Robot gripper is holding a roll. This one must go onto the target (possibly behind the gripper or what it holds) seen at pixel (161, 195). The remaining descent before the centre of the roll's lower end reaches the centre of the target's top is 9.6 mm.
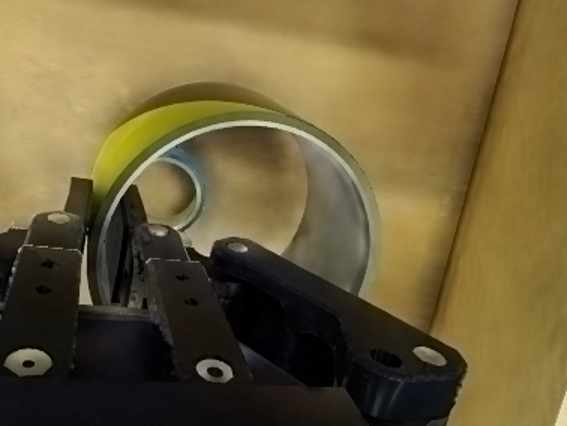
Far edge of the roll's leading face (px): [197, 302]
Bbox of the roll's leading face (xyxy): [89, 81, 317, 302]
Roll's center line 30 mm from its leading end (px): [224, 228]
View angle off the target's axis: 19.3°
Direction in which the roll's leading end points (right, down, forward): [-0.18, -0.20, 0.96]
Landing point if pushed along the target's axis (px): [207, 188]
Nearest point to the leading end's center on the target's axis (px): [159, 204]

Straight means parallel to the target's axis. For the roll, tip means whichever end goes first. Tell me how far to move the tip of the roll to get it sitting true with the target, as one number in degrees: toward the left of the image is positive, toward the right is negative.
-9.9°

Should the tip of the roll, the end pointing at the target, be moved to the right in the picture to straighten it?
Yes

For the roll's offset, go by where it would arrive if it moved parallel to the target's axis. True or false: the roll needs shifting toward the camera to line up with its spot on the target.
False

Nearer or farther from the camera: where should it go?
farther

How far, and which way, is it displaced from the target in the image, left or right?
18 mm right

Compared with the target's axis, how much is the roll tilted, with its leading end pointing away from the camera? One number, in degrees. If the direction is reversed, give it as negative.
-0.3
